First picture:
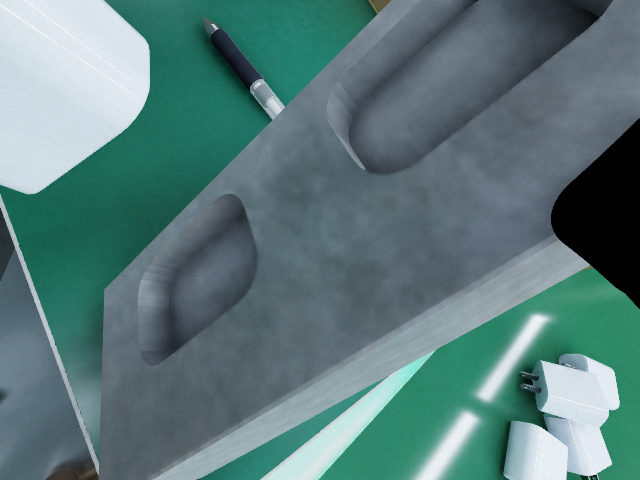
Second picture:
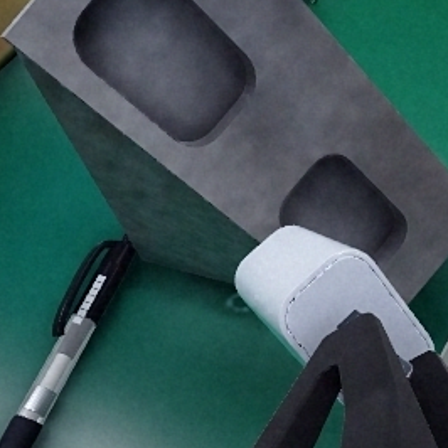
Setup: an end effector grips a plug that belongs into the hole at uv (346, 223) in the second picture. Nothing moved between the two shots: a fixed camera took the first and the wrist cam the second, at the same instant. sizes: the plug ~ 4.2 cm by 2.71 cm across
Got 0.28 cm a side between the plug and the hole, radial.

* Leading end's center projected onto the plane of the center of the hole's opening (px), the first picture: [203, 180]
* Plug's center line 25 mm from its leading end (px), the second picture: [334, 319]
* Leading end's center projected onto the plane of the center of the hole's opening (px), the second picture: [270, 262]

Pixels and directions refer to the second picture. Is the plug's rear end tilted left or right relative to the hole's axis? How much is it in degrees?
Left, 1°

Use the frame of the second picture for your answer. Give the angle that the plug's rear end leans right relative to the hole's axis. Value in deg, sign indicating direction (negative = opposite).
-1

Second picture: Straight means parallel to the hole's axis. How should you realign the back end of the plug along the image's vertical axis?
Tilt it down
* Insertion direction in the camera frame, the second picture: [-0.42, -0.37, 0.83]

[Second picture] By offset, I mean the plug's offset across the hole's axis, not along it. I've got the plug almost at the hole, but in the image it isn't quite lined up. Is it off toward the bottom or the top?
bottom

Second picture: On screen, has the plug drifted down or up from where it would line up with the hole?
Down
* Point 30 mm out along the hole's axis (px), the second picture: [386, 250]
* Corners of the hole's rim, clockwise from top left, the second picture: [332, 141], [416, 227], [359, 295], [267, 218]
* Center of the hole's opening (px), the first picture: [188, 277]
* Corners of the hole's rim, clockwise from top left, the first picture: [136, 276], [235, 180], [267, 279], [140, 378]
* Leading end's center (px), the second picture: [302, 297]
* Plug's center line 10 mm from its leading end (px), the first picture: [32, 87]

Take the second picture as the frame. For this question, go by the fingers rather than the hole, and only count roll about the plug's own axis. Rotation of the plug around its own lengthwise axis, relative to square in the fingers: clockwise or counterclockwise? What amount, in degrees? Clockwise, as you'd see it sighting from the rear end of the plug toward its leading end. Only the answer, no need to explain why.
Clockwise, 10°

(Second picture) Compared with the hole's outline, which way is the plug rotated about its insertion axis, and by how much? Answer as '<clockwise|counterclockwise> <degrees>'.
clockwise 11
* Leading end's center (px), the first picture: [86, 118]
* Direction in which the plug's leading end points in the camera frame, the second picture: [-0.40, -0.22, 0.89]
